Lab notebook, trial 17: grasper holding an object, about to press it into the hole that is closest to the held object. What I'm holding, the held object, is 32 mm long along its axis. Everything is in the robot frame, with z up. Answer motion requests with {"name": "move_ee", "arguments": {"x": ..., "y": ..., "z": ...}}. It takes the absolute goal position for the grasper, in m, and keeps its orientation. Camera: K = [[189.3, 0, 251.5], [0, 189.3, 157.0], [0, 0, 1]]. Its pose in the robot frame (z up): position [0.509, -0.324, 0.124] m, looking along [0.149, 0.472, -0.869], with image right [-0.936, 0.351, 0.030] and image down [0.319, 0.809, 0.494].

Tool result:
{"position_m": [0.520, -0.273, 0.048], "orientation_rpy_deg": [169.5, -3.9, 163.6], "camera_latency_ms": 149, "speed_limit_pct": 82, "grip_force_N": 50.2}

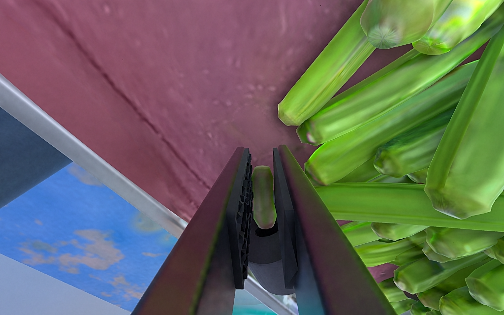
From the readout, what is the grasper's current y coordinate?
-0.273 m

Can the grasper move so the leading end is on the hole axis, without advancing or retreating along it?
{"name": "move_ee", "arguments": {"x": 0.520, "y": -0.273, "z": 0.048}}

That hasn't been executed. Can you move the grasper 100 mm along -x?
{"name": "move_ee", "arguments": {"x": 0.420, "y": -0.273, "z": 0.048}}
